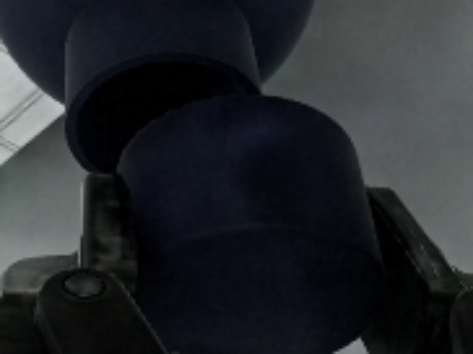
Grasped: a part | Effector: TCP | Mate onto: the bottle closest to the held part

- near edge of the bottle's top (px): (153, 53)
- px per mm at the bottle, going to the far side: 3.8
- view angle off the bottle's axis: 46 degrees
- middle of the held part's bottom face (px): (234, 175)
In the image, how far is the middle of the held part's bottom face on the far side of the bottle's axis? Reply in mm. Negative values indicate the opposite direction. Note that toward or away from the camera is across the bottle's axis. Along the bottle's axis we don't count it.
5
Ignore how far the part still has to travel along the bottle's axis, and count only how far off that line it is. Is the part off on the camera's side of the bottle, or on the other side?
the other side
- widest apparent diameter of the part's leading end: 242 px
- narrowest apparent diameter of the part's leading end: 154 px
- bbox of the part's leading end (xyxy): [116, 91, 357, 245]
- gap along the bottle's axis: 8 mm
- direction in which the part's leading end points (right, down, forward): [0.02, -0.72, 0.69]
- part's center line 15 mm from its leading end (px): (243, 244)
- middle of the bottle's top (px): (165, 128)
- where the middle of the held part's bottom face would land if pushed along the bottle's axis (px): (229, 140)
